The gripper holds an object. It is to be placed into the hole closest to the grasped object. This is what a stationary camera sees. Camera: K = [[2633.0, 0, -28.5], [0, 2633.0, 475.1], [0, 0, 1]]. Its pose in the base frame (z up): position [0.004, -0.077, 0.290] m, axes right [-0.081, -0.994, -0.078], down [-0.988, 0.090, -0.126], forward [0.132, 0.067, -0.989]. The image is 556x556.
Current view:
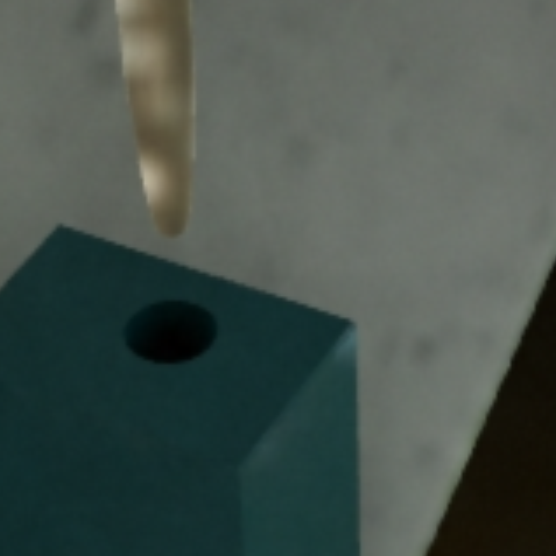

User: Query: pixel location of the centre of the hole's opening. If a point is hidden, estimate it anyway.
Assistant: [170, 331]

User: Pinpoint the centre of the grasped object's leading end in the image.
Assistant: [172, 232]

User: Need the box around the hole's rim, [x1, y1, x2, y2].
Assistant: [123, 300, 217, 363]

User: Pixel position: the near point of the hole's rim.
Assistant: [173, 363]

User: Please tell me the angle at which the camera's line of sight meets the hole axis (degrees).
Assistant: 48

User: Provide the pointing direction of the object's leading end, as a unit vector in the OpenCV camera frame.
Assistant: [0.12, 0.72, 0.69]

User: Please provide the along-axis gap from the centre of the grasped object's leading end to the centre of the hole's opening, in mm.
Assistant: 17.8

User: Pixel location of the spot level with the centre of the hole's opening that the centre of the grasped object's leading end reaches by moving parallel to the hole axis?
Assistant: [185, 399]

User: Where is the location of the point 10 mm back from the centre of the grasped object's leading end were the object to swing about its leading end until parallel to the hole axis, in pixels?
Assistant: [164, 128]

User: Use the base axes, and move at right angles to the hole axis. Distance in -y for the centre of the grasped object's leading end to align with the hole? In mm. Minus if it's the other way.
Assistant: -0.6

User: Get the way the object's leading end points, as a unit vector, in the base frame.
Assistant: [-0.63, 0.00, -0.78]

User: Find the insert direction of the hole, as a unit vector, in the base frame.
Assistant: [-0.62, 0.00, -0.79]

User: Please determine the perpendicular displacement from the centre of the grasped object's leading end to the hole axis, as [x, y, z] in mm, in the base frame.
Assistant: [6.7, 0.6, -5.3]

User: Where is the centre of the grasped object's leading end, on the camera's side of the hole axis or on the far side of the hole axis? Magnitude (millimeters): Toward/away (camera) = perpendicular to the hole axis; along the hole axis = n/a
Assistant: 8.5 mm to the camera's side
